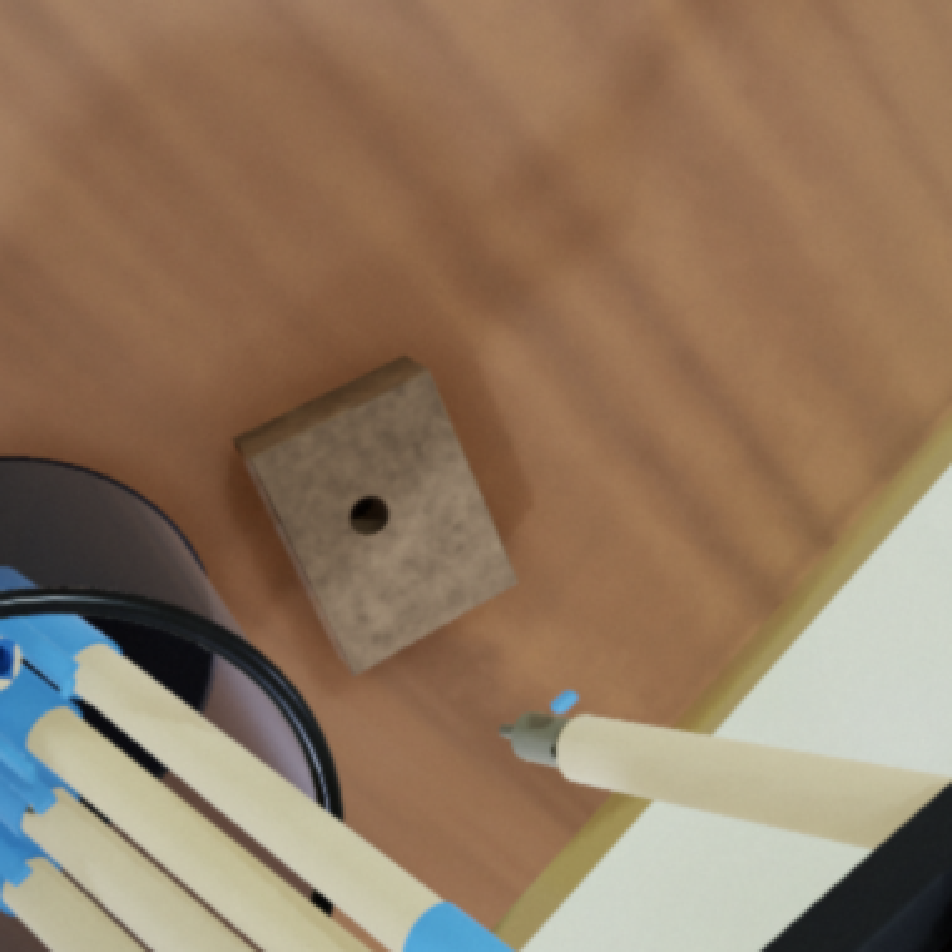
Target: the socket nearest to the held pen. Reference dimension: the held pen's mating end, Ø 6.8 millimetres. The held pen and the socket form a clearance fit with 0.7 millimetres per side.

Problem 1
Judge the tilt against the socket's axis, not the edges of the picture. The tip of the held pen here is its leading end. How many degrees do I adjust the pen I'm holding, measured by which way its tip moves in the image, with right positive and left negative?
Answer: 15°

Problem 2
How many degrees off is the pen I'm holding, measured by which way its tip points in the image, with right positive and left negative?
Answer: -15°

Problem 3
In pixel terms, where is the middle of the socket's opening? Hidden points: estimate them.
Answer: (369, 515)

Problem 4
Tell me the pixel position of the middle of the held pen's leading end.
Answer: (501, 729)

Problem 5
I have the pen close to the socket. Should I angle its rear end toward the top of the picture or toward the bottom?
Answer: Bottom

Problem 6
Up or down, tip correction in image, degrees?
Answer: Up 13°

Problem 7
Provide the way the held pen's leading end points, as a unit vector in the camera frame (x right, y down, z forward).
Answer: [-0.67, 0.10, 0.73]

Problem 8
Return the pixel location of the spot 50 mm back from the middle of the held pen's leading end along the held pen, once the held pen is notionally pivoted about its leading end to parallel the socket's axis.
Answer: (657, 906)

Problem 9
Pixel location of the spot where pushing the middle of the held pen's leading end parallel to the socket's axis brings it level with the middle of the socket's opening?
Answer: (339, 545)

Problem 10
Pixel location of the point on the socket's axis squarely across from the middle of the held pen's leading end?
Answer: (541, 685)

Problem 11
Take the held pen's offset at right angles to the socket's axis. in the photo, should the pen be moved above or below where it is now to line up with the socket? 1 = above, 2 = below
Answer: 1

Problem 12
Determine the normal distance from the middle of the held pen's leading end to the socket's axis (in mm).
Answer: 8.4 mm
